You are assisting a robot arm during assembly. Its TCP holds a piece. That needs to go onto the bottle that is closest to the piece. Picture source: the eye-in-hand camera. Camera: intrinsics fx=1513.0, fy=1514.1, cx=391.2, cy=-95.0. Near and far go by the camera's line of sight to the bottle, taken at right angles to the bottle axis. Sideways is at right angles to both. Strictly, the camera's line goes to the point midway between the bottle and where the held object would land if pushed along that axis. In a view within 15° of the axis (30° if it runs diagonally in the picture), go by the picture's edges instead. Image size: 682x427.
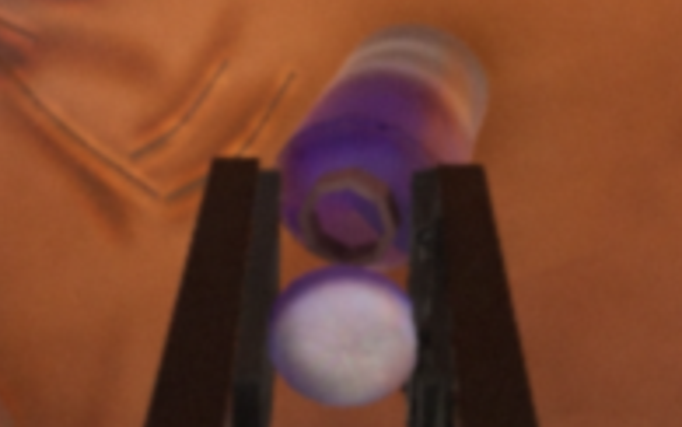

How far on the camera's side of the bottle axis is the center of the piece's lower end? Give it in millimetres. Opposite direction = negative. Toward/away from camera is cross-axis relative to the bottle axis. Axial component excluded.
-1.2
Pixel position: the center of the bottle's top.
(346, 224)
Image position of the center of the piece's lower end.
(344, 320)
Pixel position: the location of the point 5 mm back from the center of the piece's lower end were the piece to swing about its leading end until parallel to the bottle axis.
(334, 342)
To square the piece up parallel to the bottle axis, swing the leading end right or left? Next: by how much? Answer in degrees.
right, 11°
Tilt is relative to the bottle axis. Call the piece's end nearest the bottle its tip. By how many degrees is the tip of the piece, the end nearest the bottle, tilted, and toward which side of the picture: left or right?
11° to the left
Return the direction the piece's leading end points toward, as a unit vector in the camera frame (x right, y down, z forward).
[-0.02, -0.25, 0.97]
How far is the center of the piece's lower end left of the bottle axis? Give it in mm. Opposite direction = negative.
-4.8
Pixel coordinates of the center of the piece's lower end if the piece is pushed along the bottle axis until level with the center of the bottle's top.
(375, 248)
